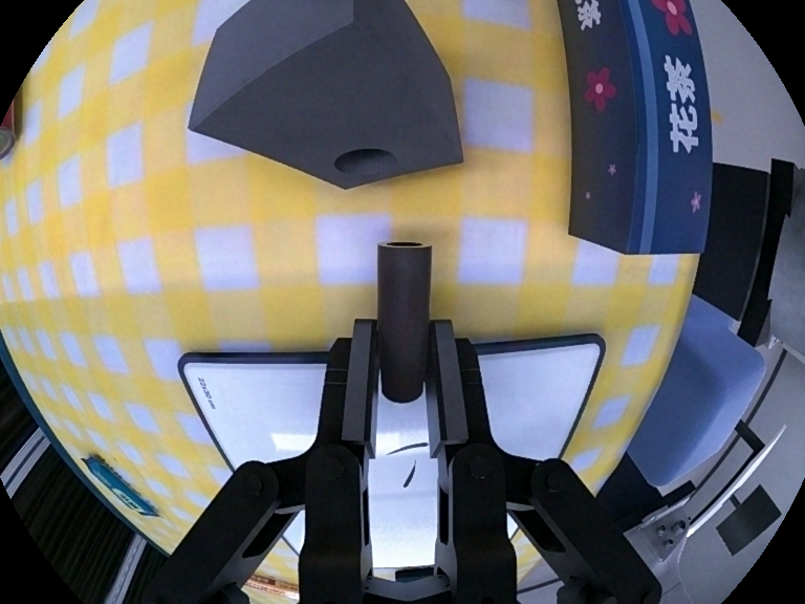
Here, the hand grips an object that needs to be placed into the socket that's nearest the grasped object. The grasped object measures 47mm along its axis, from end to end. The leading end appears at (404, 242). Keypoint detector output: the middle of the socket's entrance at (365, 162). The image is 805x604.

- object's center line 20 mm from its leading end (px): (403, 312)
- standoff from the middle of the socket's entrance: 21 mm
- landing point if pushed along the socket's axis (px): (399, 173)
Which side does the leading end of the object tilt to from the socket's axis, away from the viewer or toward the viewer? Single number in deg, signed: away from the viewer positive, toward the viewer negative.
-14
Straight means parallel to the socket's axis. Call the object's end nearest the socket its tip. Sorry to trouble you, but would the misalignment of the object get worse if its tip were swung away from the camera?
No
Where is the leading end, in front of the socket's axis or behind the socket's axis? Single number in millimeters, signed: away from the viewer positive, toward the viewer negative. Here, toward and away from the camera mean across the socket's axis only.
9
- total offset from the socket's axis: 13 mm
